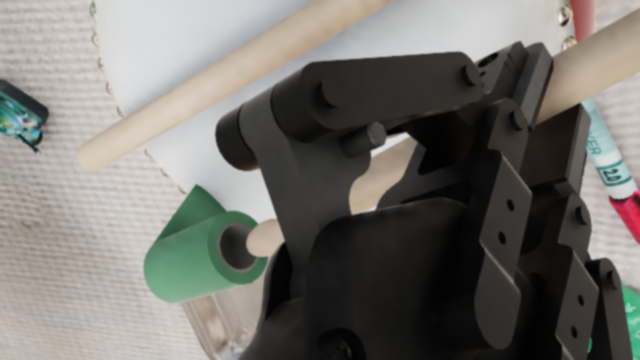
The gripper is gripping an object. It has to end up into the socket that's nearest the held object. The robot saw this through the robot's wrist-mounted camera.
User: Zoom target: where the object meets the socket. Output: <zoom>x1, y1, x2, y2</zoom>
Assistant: <zoom>190, 210, 300, 320</zoom>
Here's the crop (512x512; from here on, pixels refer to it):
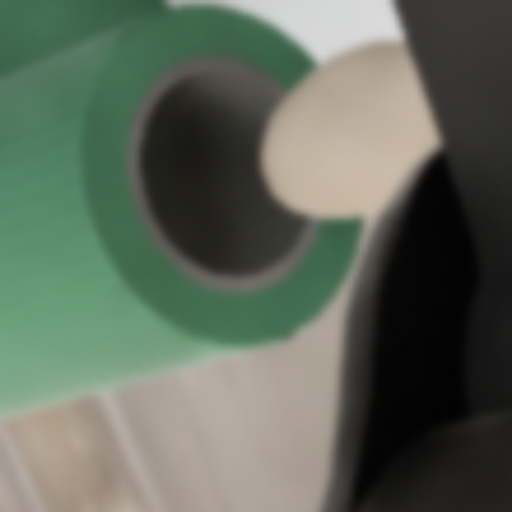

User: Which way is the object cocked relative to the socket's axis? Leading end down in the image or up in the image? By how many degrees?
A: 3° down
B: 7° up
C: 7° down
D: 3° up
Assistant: C

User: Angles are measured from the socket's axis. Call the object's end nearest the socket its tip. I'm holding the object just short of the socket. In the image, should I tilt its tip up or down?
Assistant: Up

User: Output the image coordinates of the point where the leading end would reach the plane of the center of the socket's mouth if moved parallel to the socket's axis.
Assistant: [220, 197]

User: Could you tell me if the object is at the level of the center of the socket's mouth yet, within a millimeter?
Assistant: No

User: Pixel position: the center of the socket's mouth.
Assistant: [228, 172]

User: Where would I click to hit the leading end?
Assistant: [281, 176]

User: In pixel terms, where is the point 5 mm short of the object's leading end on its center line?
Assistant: [323, 154]

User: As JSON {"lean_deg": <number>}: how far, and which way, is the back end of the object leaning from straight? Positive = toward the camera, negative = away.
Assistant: {"lean_deg": -13}

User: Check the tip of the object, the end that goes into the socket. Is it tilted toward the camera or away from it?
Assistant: Toward the camera

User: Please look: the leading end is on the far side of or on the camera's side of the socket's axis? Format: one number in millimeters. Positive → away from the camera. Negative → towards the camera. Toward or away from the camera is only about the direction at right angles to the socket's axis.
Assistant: -1.7

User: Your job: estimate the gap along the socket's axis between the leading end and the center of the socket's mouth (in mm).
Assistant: 9.0

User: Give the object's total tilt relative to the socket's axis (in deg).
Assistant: 15
